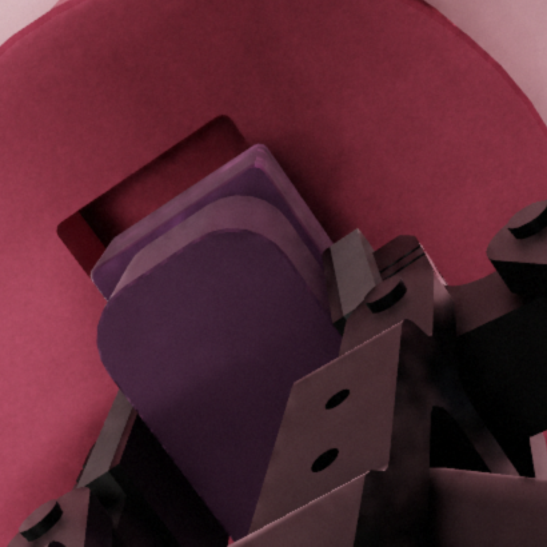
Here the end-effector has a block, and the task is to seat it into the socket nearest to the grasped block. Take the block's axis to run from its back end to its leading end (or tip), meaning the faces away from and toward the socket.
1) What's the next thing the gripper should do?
Tilt the block's back end 5° right, pivoting on its leading end. Move the block 6.0 mm left and 3.2 mm towards the camera. Then guide it straight in.
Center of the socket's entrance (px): (250, 322)
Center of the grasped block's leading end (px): (288, 338)
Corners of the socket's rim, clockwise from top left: (52, 228), (225, 110), (433, 410), (273, 523)
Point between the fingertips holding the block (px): (278, 368)
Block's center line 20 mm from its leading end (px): (288, 384)
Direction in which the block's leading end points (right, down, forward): [-0.06, -0.14, 0.99]
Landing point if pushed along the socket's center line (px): (287, 332)
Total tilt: 5°
